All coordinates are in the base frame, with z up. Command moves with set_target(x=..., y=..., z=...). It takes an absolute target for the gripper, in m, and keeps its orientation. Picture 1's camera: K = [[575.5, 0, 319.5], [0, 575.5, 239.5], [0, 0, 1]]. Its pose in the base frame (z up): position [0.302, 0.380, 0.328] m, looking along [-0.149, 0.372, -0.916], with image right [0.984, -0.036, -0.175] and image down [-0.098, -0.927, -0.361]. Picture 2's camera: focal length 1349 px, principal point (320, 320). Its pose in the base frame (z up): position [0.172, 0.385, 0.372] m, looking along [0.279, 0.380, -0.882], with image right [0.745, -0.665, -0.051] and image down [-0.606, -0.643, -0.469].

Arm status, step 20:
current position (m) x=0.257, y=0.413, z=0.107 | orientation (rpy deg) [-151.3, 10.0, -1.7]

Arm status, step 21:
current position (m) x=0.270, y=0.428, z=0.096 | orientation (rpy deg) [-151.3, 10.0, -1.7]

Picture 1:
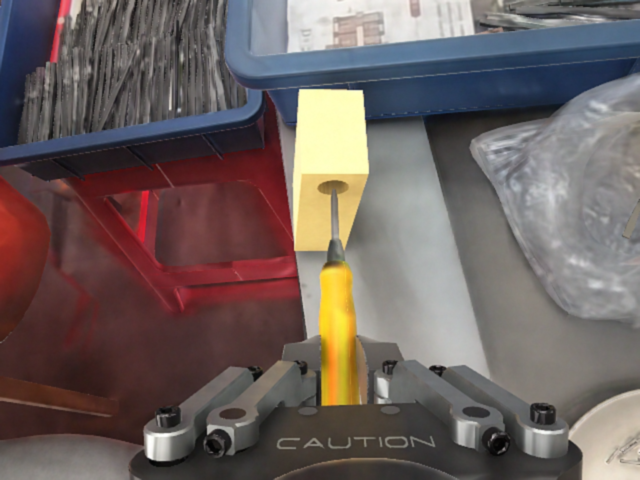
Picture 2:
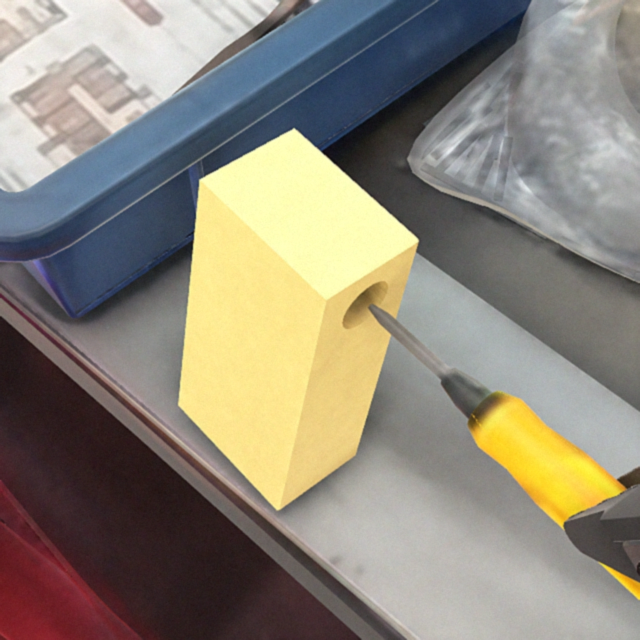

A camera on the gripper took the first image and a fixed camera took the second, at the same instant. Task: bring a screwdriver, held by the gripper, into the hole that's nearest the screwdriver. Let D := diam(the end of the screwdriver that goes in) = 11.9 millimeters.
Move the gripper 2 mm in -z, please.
set_target(x=0.270, y=0.428, z=0.094)

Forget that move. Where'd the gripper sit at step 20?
x=0.257, y=0.413, z=0.107

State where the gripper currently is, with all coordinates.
x=0.270, y=0.428, z=0.096
